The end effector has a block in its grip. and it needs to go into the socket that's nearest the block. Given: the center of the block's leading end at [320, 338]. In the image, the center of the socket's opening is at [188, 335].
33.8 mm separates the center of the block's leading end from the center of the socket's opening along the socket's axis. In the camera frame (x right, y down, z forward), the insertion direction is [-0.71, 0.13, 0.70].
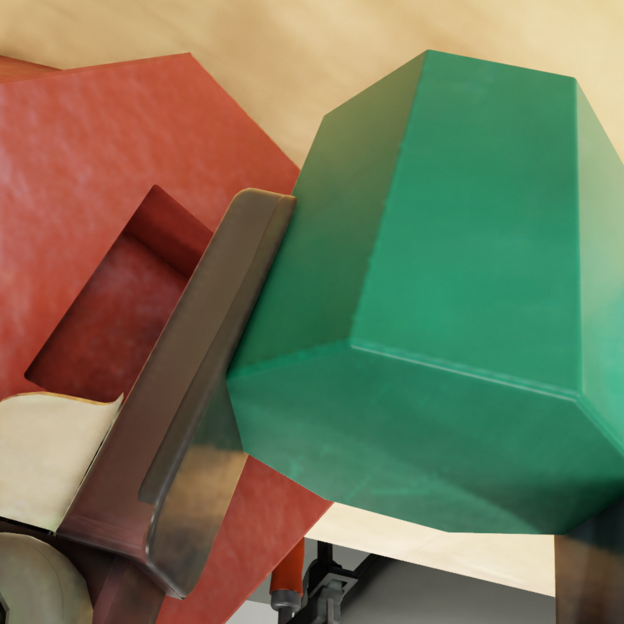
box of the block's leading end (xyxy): [219, 197, 387, 505]
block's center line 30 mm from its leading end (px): [537, 278]
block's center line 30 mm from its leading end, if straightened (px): [535, 312]
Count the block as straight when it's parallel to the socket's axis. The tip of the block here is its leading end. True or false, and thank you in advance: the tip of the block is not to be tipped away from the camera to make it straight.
False
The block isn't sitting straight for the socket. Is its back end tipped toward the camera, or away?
Away
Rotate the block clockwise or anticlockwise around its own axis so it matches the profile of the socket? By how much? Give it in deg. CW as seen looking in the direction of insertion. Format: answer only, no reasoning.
0°
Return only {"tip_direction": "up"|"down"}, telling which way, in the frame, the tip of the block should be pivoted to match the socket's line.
{"tip_direction": "up"}
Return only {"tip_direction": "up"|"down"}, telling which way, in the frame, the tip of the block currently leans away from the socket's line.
{"tip_direction": "down"}
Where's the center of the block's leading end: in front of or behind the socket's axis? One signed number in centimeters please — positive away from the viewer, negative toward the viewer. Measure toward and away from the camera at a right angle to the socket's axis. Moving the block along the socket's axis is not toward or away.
-0.05
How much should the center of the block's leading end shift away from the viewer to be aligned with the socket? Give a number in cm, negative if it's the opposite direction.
+0.05
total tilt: 7°
